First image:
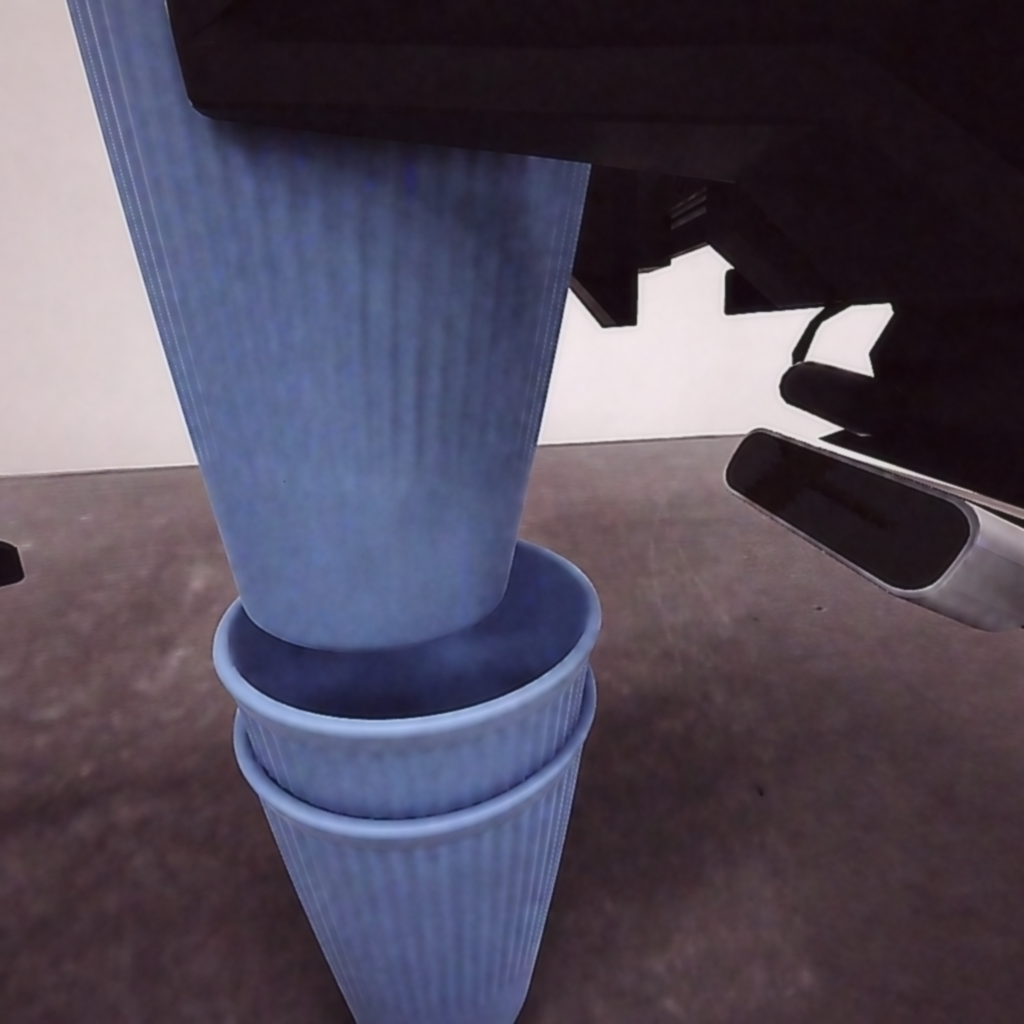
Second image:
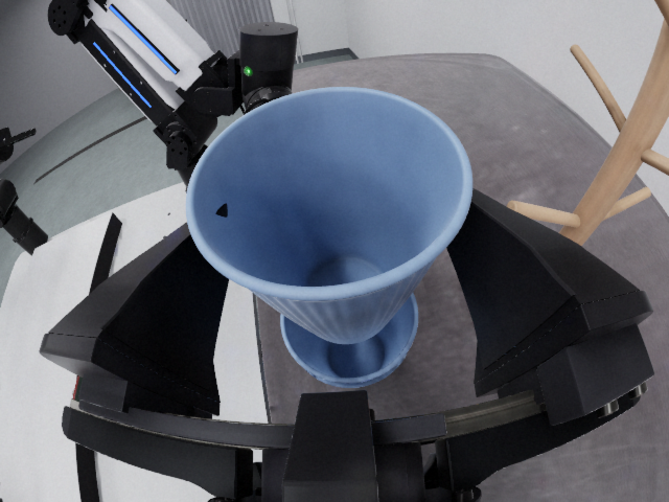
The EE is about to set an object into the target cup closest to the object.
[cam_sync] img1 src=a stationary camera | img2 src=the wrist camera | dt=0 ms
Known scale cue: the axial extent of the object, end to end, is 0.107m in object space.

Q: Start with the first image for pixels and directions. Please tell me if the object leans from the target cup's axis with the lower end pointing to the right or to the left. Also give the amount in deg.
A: 3.3° left
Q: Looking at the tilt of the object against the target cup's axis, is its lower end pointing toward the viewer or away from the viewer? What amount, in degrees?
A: 0.2° toward
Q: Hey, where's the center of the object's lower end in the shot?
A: (382, 581)
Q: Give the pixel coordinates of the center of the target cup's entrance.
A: (417, 596)
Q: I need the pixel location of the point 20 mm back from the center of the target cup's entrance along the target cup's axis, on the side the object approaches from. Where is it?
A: (412, 514)
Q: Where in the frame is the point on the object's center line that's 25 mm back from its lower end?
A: (379, 473)
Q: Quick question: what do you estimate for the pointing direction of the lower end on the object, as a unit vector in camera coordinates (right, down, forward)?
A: [-0.06, 0.94, 0.33]
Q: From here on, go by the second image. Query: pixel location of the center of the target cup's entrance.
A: (348, 312)
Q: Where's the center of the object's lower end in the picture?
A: (346, 298)
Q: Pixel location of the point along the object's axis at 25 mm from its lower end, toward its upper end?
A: (343, 280)
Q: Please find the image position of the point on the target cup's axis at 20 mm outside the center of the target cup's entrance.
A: (345, 299)
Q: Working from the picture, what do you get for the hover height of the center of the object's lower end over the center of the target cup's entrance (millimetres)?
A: 4.2
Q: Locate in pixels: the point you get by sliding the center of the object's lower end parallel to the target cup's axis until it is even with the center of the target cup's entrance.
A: (347, 301)
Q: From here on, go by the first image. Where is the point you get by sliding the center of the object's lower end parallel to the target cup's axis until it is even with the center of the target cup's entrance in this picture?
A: (383, 598)
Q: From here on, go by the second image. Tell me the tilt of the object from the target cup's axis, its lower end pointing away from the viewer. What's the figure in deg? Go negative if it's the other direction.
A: 3.3
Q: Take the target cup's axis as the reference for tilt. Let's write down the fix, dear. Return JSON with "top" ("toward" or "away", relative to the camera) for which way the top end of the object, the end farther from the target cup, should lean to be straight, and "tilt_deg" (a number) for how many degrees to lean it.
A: {"top": "away", "tilt_deg": 3.3}
